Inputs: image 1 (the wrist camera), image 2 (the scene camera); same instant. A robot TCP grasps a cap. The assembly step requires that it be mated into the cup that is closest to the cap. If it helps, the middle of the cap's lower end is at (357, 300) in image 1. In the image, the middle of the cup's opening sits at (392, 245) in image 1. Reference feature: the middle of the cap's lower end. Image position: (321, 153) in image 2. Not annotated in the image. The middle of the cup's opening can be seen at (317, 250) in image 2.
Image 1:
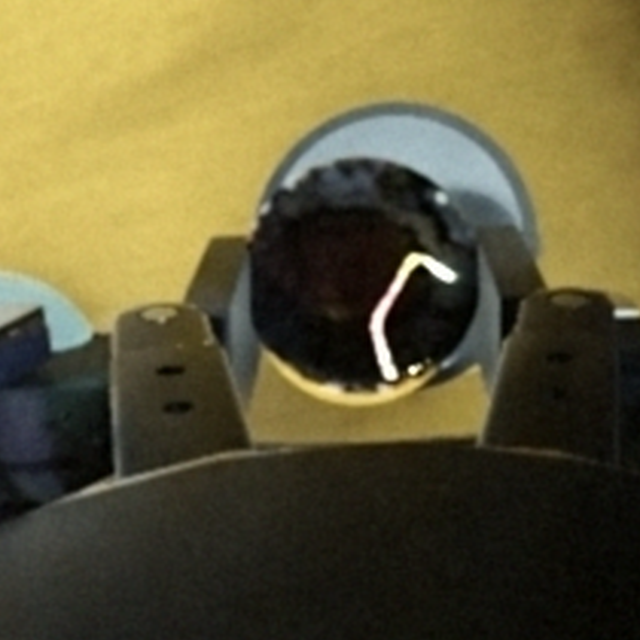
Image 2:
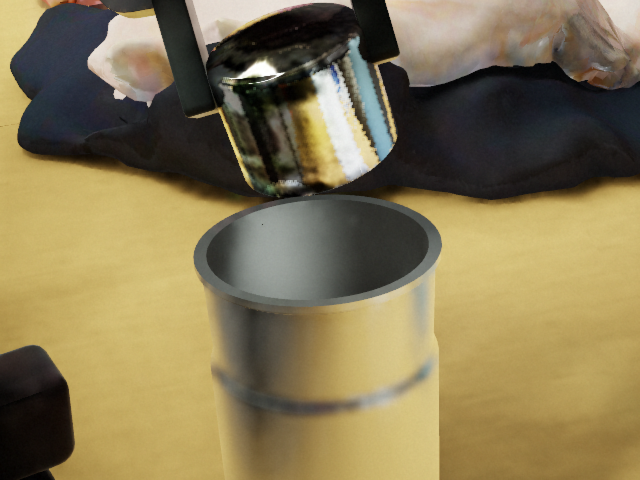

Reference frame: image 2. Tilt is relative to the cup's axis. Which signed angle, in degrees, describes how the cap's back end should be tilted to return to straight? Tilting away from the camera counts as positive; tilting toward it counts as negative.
+5°
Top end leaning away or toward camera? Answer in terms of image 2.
toward
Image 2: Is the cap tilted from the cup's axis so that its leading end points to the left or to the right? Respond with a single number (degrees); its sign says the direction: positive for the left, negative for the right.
-14
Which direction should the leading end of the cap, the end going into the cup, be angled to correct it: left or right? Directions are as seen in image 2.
left
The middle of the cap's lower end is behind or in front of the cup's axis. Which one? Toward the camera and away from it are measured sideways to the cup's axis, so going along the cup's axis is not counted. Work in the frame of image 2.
behind
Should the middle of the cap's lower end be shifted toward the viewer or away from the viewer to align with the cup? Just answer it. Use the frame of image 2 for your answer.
toward
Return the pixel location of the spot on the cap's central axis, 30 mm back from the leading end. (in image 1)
(363, 274)
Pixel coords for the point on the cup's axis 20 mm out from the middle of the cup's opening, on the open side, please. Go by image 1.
(371, 235)
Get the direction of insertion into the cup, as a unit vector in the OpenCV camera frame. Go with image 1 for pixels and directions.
[0.23, 0.09, 0.97]
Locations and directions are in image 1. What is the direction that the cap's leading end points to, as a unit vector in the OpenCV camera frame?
[-0.02, 0.17, 0.99]
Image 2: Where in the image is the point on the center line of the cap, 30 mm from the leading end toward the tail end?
(280, 40)
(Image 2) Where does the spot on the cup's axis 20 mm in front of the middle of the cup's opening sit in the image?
(312, 171)
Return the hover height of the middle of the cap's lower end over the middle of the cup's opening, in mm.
19.3 mm
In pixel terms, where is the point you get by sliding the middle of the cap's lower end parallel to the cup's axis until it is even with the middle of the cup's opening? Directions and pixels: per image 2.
(325, 227)
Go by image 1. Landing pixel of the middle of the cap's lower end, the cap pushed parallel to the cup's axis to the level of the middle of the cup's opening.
(379, 304)
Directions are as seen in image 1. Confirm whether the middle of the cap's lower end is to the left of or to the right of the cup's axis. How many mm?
left, 2.6 mm
